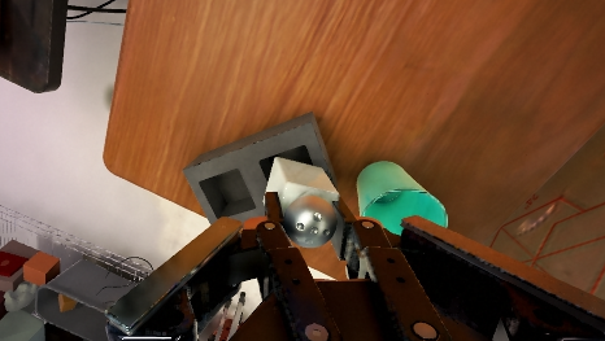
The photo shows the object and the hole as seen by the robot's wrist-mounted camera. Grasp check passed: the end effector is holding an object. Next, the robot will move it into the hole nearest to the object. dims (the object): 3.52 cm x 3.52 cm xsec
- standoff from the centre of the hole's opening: 6.4 mm
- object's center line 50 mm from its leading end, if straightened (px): (285, 221)
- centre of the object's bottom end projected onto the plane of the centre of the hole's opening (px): (293, 182)
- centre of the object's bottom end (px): (292, 185)
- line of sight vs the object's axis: 17 deg
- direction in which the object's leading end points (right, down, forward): [0.02, -0.24, 0.97]
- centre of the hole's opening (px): (290, 175)

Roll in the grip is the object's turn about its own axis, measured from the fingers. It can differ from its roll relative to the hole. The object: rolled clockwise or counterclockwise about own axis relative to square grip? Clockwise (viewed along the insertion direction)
clockwise

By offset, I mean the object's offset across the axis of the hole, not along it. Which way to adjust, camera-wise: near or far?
Near.

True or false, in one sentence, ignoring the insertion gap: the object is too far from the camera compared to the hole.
True, it is too far from the camera.
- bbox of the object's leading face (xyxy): [262, 155, 323, 213]

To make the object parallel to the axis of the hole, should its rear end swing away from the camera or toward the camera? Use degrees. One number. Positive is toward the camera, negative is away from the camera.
-11

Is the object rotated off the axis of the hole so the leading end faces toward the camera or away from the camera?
away
